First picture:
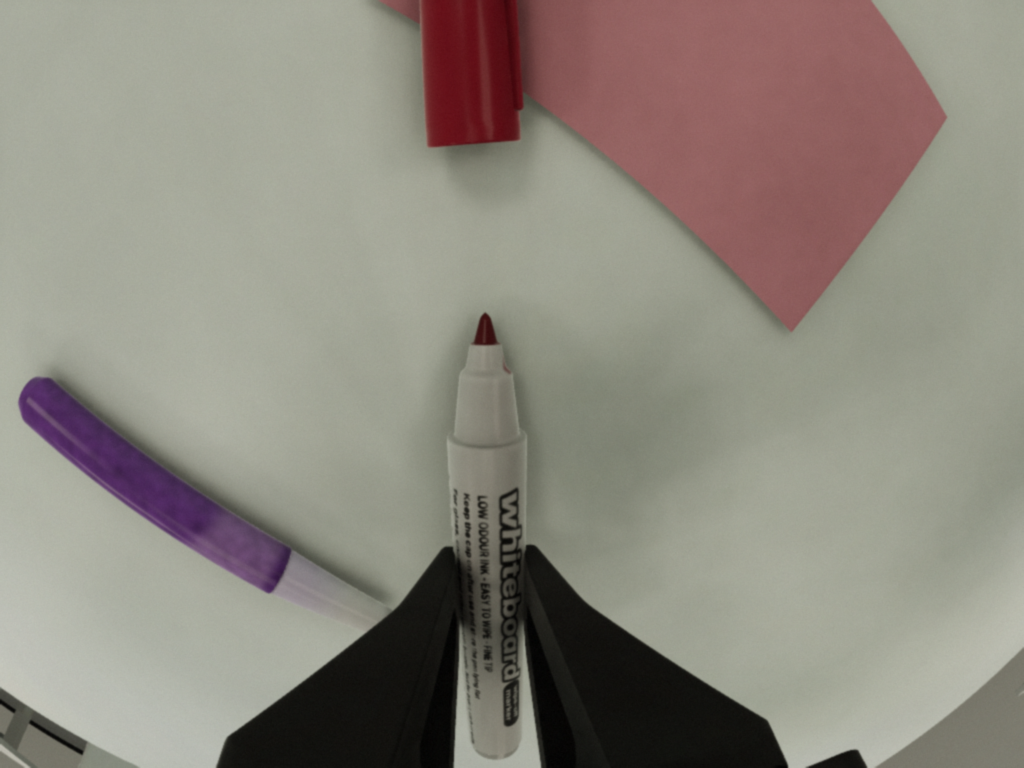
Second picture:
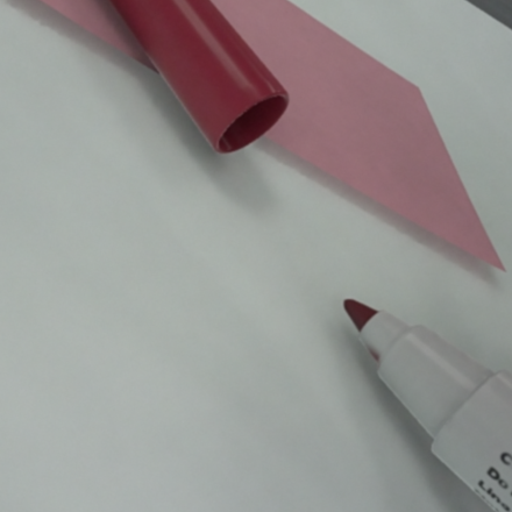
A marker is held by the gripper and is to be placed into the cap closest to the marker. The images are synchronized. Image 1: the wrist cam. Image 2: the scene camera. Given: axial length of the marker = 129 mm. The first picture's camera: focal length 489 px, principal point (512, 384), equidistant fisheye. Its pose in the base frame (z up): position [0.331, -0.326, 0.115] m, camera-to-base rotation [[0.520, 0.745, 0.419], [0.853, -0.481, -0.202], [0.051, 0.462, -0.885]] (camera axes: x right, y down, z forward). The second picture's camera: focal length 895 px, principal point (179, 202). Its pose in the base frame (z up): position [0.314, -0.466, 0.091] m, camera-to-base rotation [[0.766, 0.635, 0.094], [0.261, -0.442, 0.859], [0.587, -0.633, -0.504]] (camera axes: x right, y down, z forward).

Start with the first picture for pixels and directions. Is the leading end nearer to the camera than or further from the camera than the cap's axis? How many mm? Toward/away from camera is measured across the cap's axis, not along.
6.0 mm further
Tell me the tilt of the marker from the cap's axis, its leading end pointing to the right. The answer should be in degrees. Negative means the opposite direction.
4
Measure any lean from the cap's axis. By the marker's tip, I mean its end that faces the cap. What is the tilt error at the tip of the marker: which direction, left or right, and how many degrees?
Right, 4°
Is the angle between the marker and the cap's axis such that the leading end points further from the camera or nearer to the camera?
further
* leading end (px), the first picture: (485, 311)
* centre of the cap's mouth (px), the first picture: (474, 143)
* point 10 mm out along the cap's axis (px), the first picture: (478, 201)
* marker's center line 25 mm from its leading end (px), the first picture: (486, 434)
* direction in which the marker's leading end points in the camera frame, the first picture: [0.00, -0.97, -0.22]
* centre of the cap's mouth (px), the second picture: (252, 124)
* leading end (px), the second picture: (343, 299)
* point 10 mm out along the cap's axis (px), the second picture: (287, 169)
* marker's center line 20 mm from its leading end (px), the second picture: (441, 385)
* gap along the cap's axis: 32.2 mm
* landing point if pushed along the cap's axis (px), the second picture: (229, 148)
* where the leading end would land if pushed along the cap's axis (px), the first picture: (472, 144)
